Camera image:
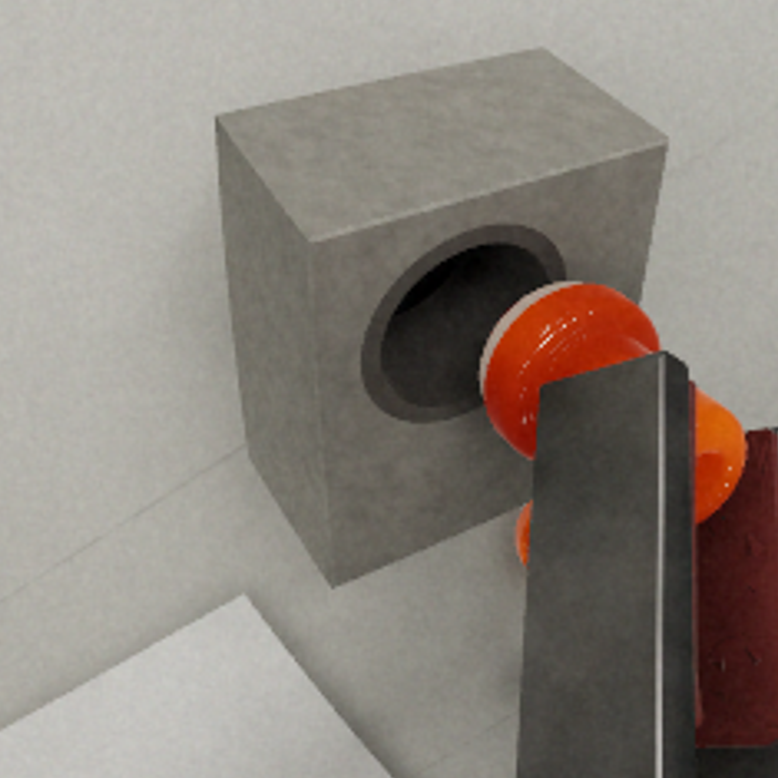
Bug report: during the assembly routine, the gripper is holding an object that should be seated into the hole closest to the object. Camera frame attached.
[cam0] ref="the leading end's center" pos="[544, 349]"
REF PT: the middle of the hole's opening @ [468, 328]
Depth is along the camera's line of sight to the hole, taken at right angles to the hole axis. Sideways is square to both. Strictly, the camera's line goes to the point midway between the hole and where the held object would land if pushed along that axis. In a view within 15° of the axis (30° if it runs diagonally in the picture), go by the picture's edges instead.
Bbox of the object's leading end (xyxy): [476, 279, 608, 416]
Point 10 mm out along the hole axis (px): [508, 371]
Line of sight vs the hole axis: 50°
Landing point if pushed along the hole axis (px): [530, 335]
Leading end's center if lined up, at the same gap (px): [482, 343]
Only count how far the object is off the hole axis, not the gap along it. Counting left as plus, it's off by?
-5.6 mm
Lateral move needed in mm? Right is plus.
-5.6 mm
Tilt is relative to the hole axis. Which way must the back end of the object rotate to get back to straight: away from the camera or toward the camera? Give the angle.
Away from the camera, 11°
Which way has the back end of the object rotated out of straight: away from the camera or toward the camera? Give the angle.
Toward the camera, 11°
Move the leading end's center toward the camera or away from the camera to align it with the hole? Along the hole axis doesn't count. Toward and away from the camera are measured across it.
Toward
